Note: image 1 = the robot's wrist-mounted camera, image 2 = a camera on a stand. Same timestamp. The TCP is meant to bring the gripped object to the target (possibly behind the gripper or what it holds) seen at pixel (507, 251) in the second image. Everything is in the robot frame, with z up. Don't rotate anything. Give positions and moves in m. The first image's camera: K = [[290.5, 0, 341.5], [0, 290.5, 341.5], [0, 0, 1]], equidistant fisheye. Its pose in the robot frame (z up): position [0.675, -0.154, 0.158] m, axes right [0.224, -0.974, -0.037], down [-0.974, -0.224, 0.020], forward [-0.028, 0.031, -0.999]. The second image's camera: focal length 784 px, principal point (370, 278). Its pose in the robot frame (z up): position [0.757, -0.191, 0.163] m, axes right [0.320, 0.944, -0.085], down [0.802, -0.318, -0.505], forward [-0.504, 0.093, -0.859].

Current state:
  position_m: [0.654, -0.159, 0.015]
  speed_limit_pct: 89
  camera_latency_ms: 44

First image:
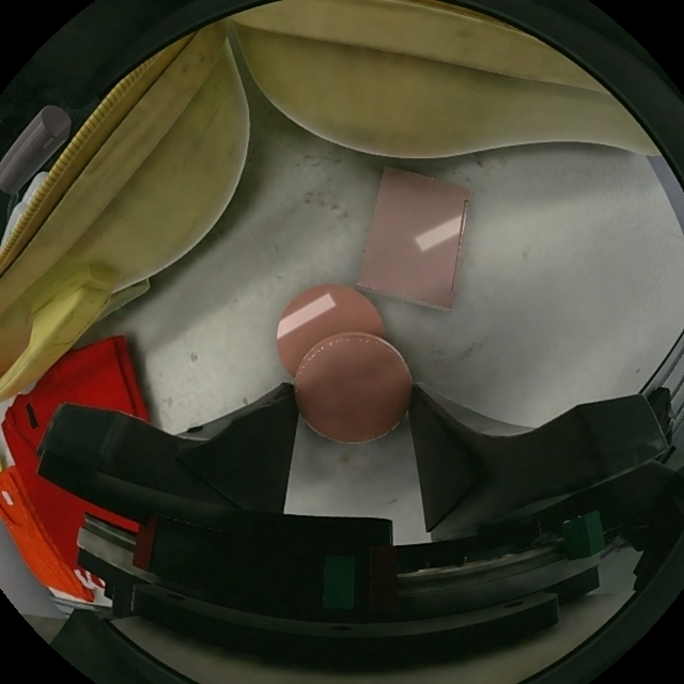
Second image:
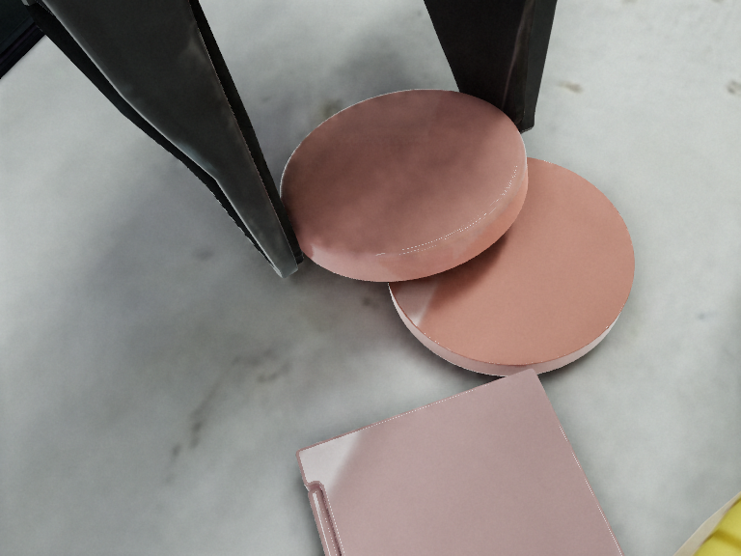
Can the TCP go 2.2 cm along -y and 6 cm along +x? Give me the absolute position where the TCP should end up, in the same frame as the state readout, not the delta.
[0.714, -0.181, 0.015]
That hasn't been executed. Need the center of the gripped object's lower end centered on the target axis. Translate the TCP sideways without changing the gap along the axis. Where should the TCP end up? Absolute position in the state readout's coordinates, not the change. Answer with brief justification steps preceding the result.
Now at [0.654, -0.159, 0.015]
Move by [0.021, 0.017, 0.000]
x: 0.654 + 0.021 = 0.675
y: -0.159 + 0.017 = -0.142
z: 0.015 + 0.000 = 0.015
=> [0.675, -0.142, 0.015]
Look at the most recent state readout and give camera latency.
44 ms
